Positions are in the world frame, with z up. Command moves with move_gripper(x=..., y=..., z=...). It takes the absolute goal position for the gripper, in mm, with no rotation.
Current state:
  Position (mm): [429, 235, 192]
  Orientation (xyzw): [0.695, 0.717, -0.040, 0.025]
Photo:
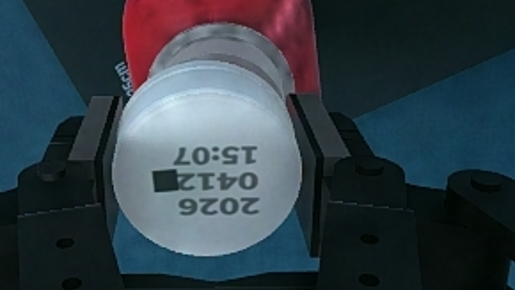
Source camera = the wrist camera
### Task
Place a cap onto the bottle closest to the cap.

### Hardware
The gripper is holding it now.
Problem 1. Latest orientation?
[0.695, 0.717, -0.040, 0.025]
